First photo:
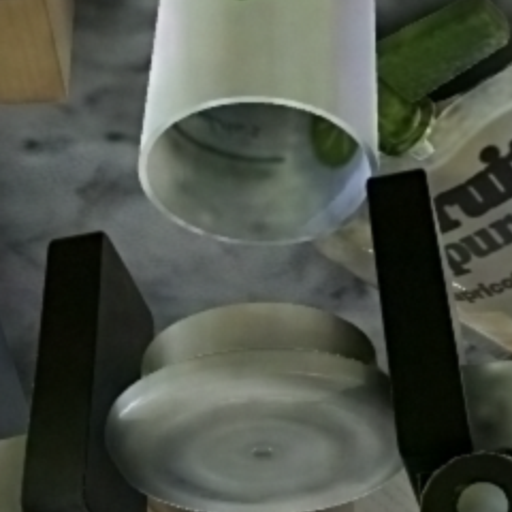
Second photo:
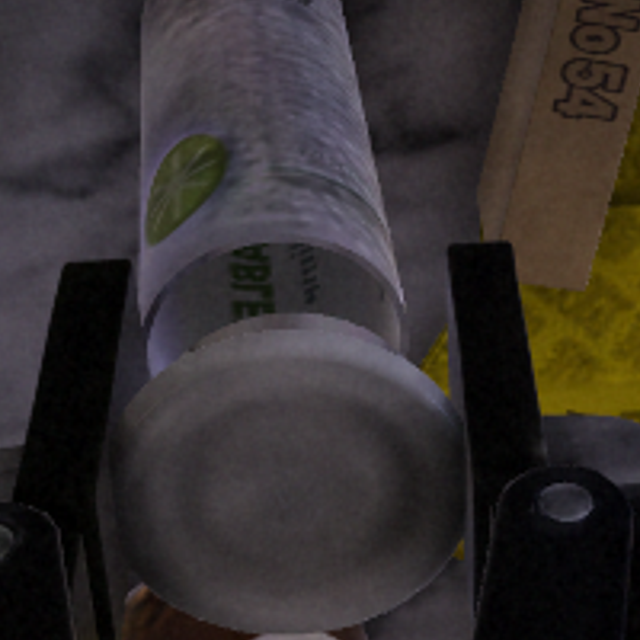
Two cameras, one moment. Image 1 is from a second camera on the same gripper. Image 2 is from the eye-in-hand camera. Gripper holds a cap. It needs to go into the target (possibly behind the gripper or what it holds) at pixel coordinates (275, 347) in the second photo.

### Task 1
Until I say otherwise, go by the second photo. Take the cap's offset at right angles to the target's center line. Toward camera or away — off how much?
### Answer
7 mm toward the camera.
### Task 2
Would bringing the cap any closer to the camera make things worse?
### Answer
Yes
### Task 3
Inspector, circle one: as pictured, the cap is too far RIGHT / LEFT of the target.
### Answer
Right
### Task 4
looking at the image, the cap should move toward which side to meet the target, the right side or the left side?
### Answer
the left side
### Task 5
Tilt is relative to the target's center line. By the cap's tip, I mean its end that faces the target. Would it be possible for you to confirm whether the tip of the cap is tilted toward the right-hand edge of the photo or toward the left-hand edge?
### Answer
It is tilted toward the right-hand edge.
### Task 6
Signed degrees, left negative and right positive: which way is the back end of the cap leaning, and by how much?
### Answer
-4°
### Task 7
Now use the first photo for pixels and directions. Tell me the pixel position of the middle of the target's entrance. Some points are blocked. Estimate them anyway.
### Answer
[258, 176]
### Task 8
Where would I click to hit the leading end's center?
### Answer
[259, 367]
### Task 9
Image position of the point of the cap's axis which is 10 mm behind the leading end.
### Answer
[262, 445]
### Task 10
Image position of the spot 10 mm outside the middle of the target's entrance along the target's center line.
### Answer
[254, 242]
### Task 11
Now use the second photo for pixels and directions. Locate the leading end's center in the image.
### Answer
[291, 427]
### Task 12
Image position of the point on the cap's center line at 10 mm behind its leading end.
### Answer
[290, 493]
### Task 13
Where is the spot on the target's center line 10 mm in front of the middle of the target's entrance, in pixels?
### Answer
[280, 403]
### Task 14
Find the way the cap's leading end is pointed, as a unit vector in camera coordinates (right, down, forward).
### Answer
[-0.09, -0.46, 0.88]
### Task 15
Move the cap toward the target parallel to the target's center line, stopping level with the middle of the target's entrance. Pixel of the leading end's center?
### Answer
[278, 295]
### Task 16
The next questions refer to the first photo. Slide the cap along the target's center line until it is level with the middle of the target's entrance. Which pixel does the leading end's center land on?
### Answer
[266, 209]
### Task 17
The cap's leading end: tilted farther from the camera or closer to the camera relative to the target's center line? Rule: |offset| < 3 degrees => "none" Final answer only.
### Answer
none
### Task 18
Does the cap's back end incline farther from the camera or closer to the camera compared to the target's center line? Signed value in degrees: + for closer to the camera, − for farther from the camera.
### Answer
1
